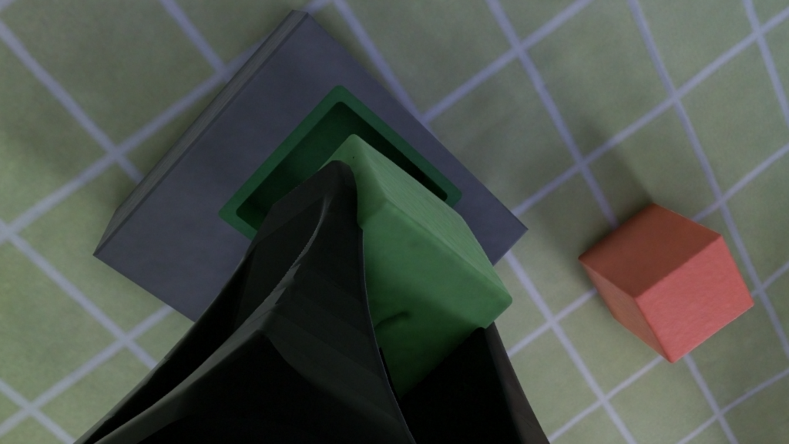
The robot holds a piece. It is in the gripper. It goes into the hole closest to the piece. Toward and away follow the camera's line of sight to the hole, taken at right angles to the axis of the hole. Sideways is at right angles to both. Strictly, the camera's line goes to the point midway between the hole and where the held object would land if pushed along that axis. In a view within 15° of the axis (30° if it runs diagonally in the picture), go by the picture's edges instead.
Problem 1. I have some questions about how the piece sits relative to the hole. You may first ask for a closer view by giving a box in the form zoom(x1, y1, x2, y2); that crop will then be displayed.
zoom(170, 0, 610, 440)
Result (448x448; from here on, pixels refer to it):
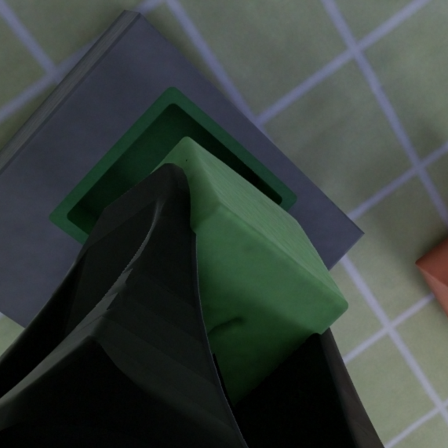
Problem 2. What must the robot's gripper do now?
Swing the piece's back end 4° right and 5° towards the camera, pivoting on its leading end. Roll it 2° clockwise, as seen from its back end. Then slide it straight in.
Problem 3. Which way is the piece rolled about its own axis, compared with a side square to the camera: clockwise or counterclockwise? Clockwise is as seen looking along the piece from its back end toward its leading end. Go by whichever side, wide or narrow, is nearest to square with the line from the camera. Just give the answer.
Counterclockwise
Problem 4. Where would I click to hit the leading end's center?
x=194, y=235
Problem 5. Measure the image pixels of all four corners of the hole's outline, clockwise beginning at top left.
x=173, y=95, x=284, y=199, x=183, y=307, x=64, y=216
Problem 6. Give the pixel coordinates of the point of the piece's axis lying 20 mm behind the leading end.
x=212, y=280
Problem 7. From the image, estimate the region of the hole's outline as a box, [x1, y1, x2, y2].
[64, 95, 284, 307]
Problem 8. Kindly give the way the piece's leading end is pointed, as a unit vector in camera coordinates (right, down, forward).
[-0.22, -0.43, 0.87]
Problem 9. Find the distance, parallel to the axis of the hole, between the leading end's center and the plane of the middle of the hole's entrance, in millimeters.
22 mm
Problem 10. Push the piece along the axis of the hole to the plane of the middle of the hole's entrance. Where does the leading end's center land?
x=177, y=206
